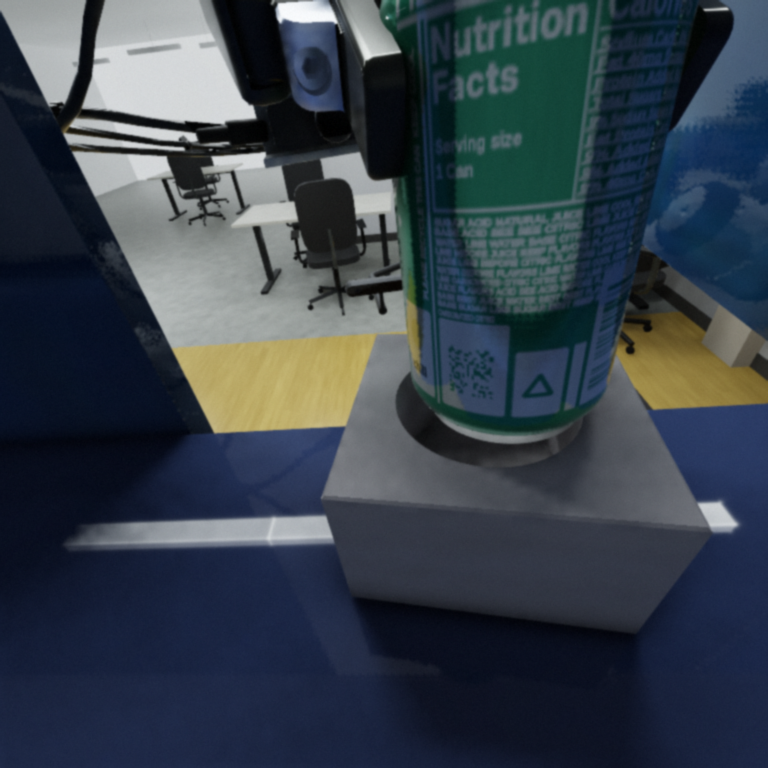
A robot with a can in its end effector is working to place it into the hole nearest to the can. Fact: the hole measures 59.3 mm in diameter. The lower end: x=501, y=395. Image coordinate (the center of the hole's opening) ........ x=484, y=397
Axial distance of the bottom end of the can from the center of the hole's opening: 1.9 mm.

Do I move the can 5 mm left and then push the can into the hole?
Not yet. Tilt the can's top 3° right and 4° towards the camera, pivoting on its lower end. Then make that move, and guide it straight in.
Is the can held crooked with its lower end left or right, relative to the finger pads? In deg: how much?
0°
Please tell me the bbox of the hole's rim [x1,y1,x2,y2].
[396, 348, 583, 467]
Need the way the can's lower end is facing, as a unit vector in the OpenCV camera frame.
[0.12, 0.83, 0.54]
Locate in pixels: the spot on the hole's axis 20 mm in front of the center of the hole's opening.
x=488, y=346
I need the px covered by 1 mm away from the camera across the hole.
1.9
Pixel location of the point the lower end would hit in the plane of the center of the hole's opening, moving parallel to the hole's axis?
x=501, y=399
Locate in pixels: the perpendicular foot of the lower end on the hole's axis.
x=485, y=392
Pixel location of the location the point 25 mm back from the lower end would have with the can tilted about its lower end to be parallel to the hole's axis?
x=510, y=327
